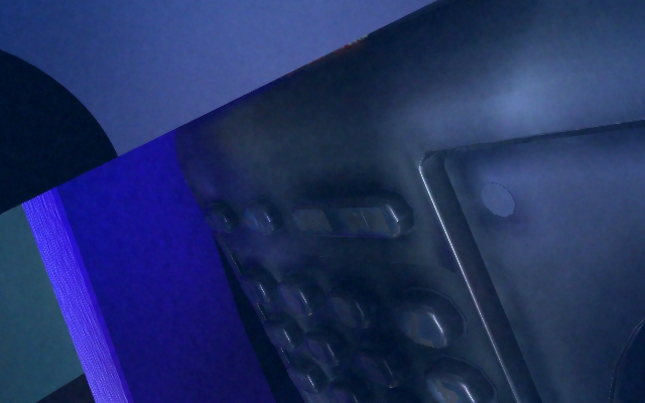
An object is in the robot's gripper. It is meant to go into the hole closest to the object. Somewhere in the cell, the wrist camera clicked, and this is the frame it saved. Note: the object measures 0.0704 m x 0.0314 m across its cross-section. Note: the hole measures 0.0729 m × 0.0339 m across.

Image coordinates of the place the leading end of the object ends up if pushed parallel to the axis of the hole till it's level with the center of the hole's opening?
[276, 270]
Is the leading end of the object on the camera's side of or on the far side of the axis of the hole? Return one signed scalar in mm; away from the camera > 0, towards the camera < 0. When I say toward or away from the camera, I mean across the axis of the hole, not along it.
-4
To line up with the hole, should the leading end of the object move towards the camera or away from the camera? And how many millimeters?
Away, 4 mm
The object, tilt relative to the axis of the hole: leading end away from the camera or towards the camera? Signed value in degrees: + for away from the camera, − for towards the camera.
-1
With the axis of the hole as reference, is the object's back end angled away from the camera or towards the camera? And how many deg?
Away, 1°
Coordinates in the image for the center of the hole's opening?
[296, 234]
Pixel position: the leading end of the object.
[316, 275]
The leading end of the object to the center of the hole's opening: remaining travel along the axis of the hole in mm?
15 mm
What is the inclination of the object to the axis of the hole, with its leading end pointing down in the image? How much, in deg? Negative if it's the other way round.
0
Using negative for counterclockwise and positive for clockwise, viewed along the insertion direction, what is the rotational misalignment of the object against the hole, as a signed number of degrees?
-11°
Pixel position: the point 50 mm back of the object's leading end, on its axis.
[580, 311]
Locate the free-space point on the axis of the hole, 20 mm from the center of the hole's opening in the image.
[355, 235]
